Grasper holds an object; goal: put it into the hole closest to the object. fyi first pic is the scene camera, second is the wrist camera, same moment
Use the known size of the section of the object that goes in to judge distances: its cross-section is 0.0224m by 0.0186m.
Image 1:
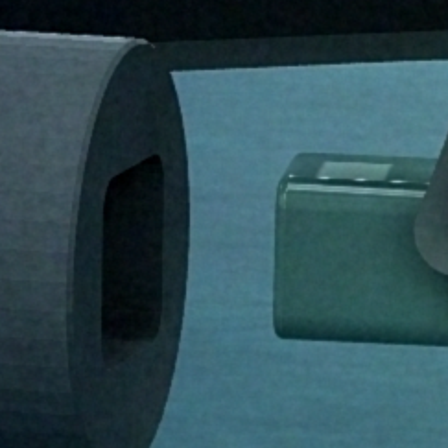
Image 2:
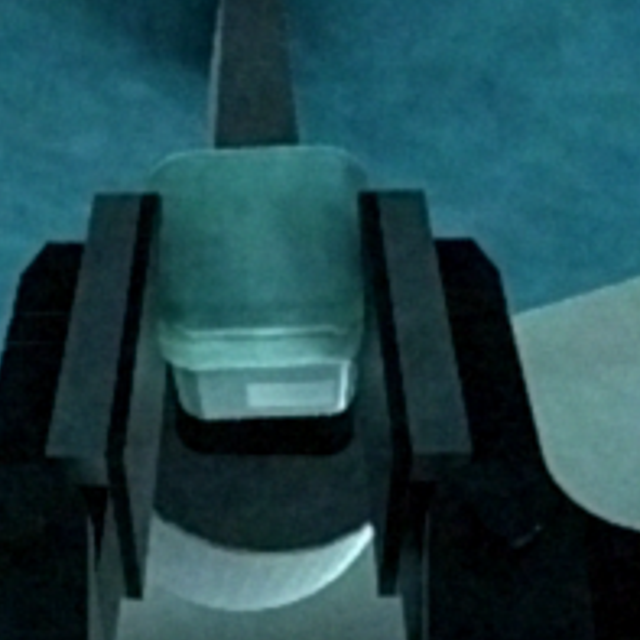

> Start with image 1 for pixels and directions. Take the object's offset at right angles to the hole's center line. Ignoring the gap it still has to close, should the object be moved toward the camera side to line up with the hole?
Yes
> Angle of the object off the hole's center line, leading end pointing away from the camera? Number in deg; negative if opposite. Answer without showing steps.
-8.4
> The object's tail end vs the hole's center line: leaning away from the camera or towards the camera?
Away
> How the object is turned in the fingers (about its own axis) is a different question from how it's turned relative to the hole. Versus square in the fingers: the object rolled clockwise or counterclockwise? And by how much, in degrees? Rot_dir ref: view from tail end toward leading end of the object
1.7° counterclockwise
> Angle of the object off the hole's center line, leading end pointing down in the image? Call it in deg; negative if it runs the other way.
0.9
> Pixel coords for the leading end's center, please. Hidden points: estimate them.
(283, 244)
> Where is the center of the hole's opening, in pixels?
(132, 260)
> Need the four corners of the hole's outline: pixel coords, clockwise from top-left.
(103, 182), (164, 148), (161, 336), (100, 375)
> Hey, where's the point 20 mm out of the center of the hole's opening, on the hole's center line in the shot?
(306, 271)
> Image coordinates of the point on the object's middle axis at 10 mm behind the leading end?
(372, 248)
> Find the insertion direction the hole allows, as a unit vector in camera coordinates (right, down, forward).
[-0.99, -0.06, 0.15]
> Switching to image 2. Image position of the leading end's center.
(265, 351)
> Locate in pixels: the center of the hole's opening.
(264, 382)
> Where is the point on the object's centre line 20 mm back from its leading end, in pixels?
(261, 282)
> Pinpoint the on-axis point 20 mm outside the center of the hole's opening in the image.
(283, 324)
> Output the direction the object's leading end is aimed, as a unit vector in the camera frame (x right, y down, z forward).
[0.03, 0.50, 0.87]
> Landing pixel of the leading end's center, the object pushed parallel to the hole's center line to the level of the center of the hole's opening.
(251, 398)
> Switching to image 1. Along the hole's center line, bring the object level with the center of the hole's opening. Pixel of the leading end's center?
(137, 235)
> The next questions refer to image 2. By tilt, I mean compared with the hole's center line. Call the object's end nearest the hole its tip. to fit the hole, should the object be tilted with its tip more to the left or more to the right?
left
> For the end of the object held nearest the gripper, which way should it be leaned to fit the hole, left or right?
right
